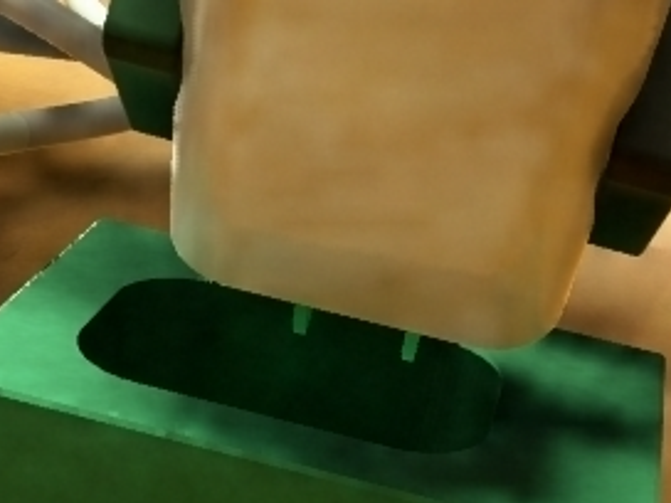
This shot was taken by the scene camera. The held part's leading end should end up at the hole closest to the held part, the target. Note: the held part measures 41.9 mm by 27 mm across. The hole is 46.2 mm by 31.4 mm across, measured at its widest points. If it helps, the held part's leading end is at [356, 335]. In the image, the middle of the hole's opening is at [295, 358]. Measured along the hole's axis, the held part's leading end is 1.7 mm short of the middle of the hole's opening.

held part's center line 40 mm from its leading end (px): [413, 37]
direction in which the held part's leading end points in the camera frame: [-0.10, 0.55, 0.83]
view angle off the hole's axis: 66 degrees
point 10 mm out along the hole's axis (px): [310, 274]
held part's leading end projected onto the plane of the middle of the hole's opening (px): [353, 348]
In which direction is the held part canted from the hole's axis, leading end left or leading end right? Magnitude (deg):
right, 1 degree
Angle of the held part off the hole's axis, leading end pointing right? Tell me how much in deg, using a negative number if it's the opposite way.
+1
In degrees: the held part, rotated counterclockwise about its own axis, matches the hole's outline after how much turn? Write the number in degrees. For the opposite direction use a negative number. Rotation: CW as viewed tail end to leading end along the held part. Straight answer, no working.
-2
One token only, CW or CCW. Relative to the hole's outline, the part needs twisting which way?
CW
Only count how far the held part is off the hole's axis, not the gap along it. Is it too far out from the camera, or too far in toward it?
Too far out from the camera, 5.8 mm.
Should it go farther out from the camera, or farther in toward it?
Farther in toward the camera, 5.8 mm.
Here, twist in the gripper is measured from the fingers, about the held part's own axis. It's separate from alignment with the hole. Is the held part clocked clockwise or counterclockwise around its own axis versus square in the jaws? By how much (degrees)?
counterclockwise, 1 degree
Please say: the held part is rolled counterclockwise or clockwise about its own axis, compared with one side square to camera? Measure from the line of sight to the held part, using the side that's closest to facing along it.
clockwise
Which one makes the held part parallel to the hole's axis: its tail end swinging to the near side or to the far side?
far side
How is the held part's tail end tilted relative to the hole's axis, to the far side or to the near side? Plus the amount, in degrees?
near side, 24 degrees
